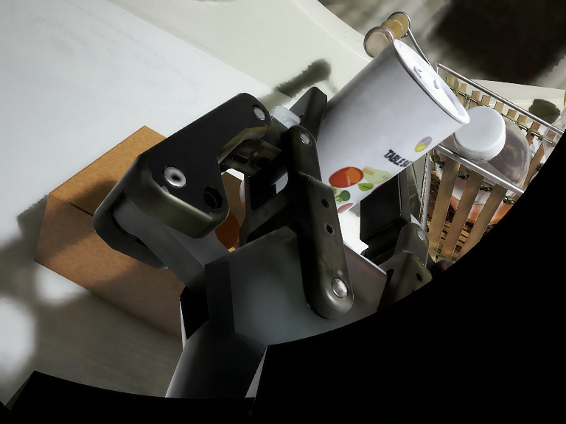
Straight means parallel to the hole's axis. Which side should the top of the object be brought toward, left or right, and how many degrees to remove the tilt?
Left, 15.5°

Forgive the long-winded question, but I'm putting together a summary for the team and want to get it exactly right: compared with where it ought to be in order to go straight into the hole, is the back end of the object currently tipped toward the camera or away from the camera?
Toward

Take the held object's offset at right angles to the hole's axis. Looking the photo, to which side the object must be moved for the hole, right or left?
Left

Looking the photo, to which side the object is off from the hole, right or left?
Right
